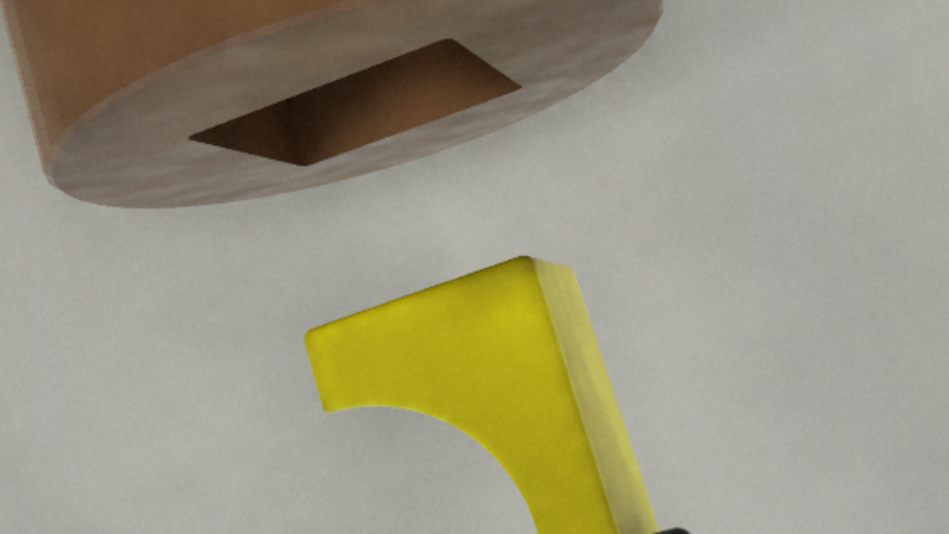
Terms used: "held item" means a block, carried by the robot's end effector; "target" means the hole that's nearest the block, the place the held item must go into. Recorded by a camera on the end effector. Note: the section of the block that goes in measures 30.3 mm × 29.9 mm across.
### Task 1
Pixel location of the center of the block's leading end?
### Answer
(446,294)

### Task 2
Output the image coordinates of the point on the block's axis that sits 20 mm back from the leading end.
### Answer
(491,443)

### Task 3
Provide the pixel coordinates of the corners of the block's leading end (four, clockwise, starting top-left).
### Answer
(297,330), (528,251), (572,263), (380,327)

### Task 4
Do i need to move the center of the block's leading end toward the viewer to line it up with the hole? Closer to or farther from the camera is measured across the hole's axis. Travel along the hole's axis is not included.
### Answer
yes

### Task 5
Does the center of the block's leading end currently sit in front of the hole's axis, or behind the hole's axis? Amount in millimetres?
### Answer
11.3 mm behind

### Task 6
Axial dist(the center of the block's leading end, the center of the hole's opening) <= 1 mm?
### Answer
no

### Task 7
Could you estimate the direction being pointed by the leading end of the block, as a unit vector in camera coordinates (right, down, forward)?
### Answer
[-0.30, -0.94, 0.14]

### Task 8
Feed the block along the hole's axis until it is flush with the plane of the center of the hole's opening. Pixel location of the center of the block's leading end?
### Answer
(395,125)

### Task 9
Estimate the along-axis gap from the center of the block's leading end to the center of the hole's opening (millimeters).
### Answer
23.3

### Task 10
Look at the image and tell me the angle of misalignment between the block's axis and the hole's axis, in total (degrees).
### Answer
1
